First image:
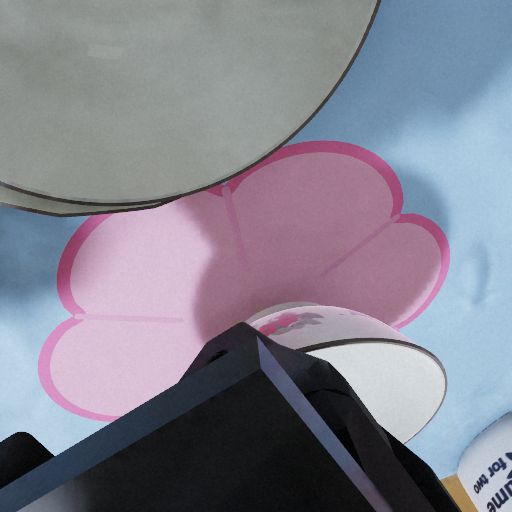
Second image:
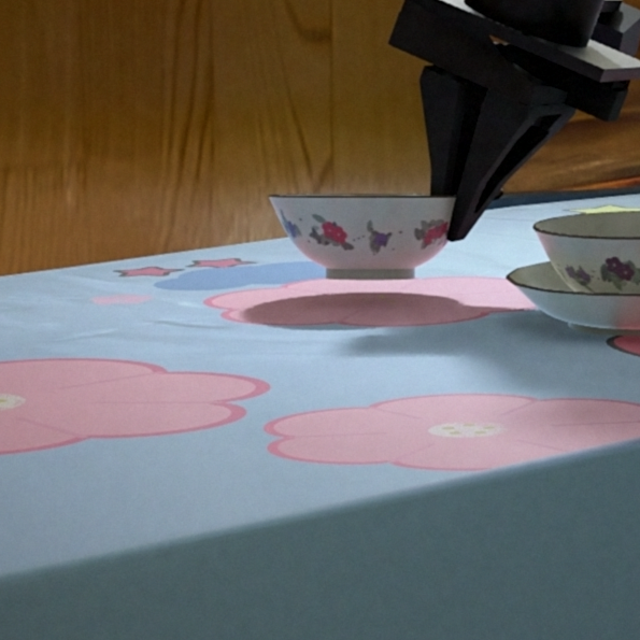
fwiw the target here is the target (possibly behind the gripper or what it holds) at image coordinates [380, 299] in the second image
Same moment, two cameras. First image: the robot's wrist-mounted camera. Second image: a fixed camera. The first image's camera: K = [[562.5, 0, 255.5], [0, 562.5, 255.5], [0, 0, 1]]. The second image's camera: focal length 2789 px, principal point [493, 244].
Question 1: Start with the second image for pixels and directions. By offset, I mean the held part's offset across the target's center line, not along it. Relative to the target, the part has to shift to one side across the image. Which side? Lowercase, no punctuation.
right

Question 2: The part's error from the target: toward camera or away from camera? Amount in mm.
Toward camera, 4.3 mm.

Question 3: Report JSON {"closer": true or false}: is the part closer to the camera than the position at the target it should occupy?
{"closer": true}

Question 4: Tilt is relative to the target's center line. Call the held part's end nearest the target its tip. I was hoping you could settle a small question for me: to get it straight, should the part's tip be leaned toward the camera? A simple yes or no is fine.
No

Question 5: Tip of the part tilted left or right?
Left
